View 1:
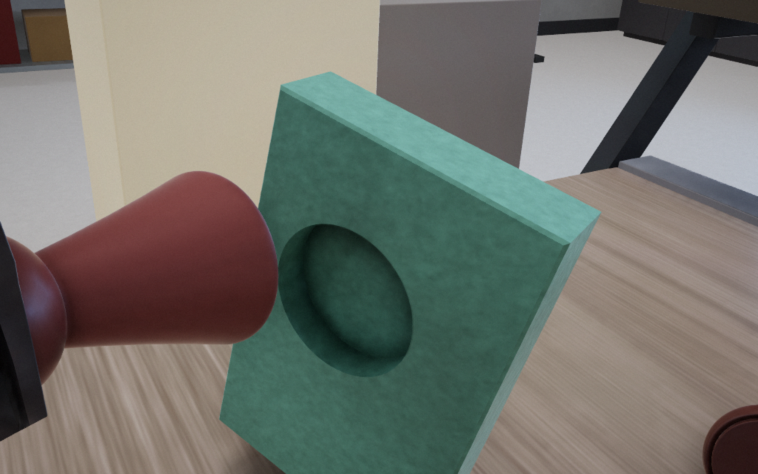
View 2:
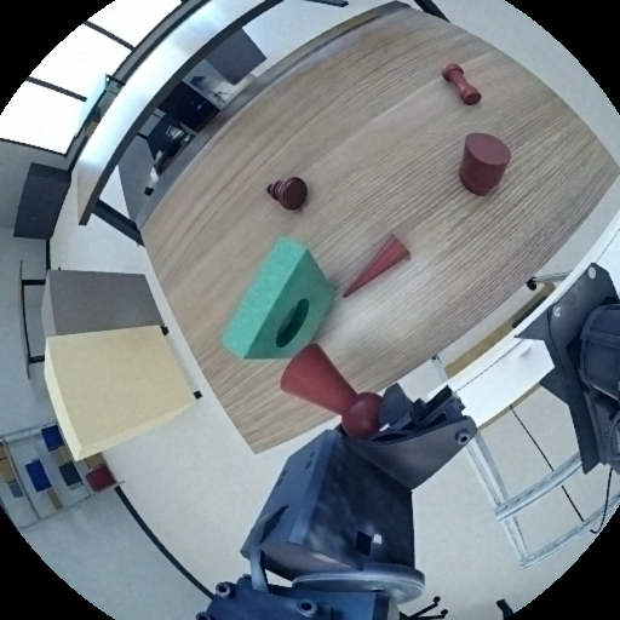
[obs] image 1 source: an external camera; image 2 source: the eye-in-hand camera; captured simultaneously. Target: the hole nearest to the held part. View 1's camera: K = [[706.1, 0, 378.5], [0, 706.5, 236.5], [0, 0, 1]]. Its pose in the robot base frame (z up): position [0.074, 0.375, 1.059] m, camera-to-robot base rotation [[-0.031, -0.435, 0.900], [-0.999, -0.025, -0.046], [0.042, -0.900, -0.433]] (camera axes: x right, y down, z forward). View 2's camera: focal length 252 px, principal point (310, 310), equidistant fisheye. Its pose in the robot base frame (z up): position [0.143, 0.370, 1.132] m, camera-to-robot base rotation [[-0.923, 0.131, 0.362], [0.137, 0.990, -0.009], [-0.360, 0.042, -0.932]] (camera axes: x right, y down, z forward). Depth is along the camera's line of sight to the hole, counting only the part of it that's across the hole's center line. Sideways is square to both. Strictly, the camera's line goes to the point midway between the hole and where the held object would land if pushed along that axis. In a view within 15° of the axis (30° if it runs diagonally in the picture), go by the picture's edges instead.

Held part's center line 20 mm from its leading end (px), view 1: (142, 279)
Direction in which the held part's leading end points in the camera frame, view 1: [0.55, -0.21, 0.81]
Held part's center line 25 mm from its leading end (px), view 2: (329, 388)

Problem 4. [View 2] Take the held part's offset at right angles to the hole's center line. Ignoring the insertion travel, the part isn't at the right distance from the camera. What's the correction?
Move it farther from the camera.

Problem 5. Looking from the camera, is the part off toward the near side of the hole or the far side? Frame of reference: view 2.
Near side
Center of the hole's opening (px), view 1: (341, 302)
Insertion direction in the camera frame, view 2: [-0.83, -0.47, 0.30]
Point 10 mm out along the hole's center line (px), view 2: (305, 330)
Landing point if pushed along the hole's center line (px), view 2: (272, 349)
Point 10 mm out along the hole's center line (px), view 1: (315, 320)
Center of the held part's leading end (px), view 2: (298, 366)
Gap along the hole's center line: 21.4 mm
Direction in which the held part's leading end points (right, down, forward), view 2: [-0.77, -0.48, 0.42]

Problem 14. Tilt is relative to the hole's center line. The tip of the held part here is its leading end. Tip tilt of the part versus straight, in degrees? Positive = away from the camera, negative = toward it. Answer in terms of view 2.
+7.2°

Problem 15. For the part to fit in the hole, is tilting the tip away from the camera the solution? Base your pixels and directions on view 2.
No
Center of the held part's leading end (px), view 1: (216, 256)

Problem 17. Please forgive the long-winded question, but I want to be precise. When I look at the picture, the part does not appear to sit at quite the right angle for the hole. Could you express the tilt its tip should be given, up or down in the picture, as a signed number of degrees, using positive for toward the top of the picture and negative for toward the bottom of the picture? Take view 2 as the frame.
-3.6°

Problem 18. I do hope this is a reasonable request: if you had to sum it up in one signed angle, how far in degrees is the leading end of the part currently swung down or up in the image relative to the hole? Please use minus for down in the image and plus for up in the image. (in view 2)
+3.6°
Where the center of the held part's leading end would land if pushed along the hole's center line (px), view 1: (280, 225)
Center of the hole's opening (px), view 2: (293, 323)
